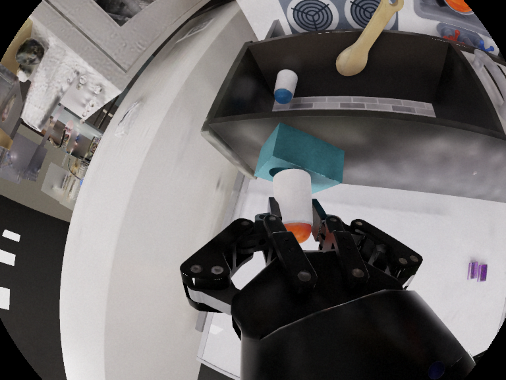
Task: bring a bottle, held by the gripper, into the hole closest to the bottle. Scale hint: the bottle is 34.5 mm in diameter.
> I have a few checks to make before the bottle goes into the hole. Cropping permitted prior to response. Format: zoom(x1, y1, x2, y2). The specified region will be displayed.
zoom(250, 150, 360, 260)
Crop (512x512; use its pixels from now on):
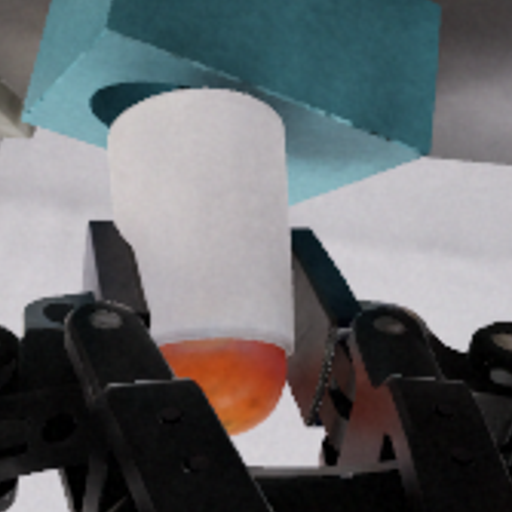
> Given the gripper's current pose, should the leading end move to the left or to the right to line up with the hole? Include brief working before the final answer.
Leading end at x=195, y=131, hole at x=176, y=121
Gap along the axis ≈ 5.9 mm
Pushed straight in, it lands at x=200, y=104
Its miss has a component of 20.8 px to the right
Scale that way ≈ 4.9 px/mm
Offset = 20.8 / 4.9 = 4.2 mm
So: left
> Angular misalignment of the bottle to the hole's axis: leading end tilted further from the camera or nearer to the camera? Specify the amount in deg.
9 deg further
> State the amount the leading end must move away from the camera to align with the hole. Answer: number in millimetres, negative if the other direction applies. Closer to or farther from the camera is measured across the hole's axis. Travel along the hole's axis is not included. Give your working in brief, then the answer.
Leading end at x=195, y=131, hole at x=176, y=121
Gap along the axis ≈ 5.9 mm
Pushed straight in, it lands at x=200, y=104
Its miss has a component of 21.5 px nearer to the camera
Scale that way ≈ 1.85 px/mm
Offset = 21.5 / 1.85 = 11.6 mm
So: +11.6
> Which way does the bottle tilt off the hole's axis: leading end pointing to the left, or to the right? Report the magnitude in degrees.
13 deg left
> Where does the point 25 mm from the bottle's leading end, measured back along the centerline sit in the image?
x=203, y=251
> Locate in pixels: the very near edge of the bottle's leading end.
x=202, y=84
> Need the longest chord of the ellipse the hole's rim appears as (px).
178
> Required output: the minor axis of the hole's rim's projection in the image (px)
66
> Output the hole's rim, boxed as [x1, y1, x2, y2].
[89, 81, 264, 155]
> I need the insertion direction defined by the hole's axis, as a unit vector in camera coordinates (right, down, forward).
[0.24, -0.93, 0.26]
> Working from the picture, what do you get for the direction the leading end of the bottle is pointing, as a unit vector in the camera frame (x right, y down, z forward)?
[0.03, -0.90, 0.44]
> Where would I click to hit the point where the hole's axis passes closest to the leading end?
x=171, y=147
